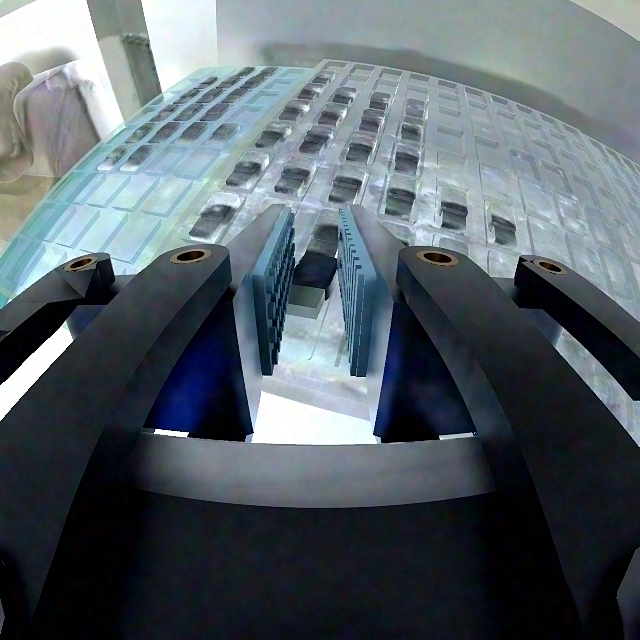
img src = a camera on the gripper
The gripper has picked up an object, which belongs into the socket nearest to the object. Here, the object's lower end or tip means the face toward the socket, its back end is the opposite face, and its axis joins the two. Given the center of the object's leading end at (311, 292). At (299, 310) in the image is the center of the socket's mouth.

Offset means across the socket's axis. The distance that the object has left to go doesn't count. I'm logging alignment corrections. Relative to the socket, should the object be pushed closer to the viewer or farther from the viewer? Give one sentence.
It should be pushed closer to the viewer.
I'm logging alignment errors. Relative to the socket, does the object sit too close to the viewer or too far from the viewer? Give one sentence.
It sits too far from the viewer.
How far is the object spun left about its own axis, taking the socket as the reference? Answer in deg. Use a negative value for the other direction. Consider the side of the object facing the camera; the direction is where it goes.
-1
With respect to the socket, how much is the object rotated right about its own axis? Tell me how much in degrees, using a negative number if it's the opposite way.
1
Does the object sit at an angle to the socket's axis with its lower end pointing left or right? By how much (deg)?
1 degree left
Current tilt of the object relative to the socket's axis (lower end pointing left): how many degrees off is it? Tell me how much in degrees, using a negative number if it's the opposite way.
1
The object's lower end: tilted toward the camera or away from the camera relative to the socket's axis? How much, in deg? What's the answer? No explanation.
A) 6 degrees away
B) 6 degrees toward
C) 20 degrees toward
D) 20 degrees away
C
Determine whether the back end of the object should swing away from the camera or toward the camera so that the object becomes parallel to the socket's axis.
toward
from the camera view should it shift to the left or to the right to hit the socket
to the left
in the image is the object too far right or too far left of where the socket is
too far right
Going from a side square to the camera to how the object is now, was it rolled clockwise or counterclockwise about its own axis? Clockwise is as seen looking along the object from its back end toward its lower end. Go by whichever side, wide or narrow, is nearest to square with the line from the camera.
clockwise
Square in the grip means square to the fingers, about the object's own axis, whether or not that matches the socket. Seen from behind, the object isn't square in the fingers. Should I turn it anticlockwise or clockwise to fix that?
anticlockwise
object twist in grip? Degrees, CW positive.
+15°
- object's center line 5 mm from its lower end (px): (310, 280)
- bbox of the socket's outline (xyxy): [256, 268, 337, 360]
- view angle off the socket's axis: 31 degrees
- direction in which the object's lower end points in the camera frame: [0.00, 0.75, 0.66]
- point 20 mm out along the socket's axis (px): (296, 277)
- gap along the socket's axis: 8 mm
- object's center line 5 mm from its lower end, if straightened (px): (310, 284)
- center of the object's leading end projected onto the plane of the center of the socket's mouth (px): (311, 304)
